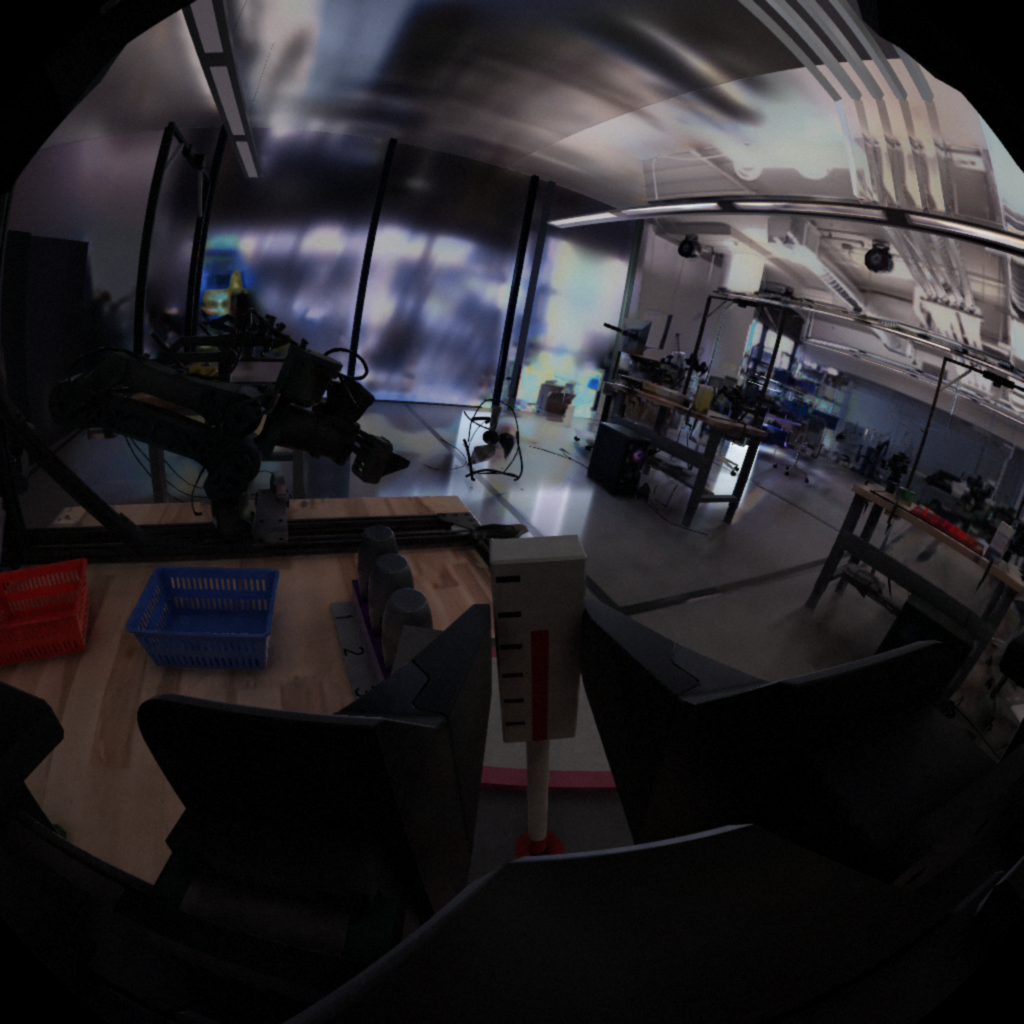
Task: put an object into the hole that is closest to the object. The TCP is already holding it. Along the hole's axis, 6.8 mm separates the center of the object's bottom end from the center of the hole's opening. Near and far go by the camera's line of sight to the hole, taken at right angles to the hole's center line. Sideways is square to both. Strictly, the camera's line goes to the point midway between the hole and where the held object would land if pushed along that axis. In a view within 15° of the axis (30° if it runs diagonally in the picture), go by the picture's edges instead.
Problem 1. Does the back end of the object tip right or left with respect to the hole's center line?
Left
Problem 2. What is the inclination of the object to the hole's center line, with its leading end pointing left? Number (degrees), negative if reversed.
-11.7
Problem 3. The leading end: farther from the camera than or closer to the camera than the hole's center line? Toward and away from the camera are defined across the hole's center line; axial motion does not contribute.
Closer
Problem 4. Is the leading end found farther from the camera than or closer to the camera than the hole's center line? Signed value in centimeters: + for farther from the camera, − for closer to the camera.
-0.43
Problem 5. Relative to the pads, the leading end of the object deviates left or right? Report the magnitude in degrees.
0.8 degrees right
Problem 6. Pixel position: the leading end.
(537, 850)
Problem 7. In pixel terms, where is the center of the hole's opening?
(539, 849)
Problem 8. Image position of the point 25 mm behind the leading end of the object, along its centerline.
(537, 825)
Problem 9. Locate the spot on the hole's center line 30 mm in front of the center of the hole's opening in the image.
(557, 821)
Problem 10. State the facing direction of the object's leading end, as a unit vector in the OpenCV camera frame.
[0.04, 0.92, 0.38]
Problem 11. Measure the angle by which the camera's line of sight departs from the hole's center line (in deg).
26.5
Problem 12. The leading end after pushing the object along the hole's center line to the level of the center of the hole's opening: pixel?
(533, 855)
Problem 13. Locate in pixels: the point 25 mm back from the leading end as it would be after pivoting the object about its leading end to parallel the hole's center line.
(552, 826)
